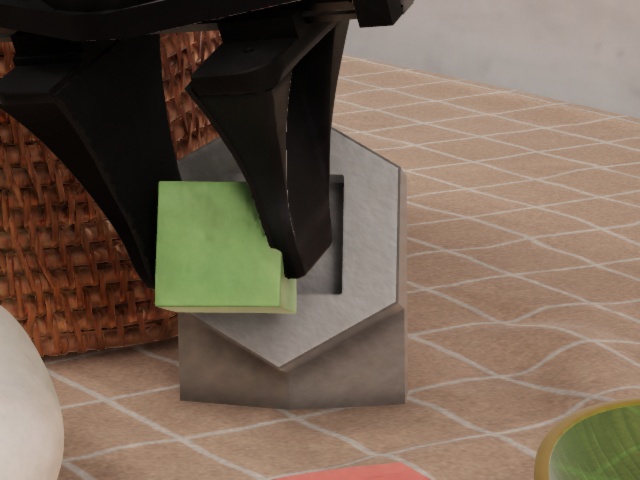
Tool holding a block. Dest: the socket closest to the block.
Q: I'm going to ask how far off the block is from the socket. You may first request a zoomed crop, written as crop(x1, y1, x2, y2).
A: crop(30, 160, 350, 480)
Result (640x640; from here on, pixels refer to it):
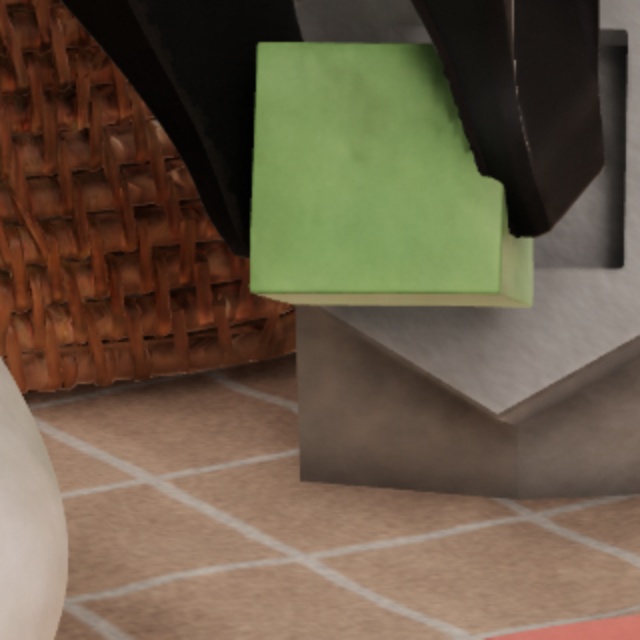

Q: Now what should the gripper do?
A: Shift the block 8.4 mm right and 9.0 mm up in the image. Then push it straight in.
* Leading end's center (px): [413, 187]
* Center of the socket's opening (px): [503, 147]
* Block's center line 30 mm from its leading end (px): [382, 168]
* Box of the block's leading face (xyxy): [290, 68, 537, 308]
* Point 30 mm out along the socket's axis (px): [476, 126]
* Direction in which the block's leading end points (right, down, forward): [0.11, 0.09, 0.99]
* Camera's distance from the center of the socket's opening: 70.5 cm

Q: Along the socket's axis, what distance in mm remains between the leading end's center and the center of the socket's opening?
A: Unclear when looking along the axis: probably 0 to 69 mm. A look from the side would help.
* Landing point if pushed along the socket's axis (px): [447, 208]
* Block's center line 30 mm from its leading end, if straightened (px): [381, 167]
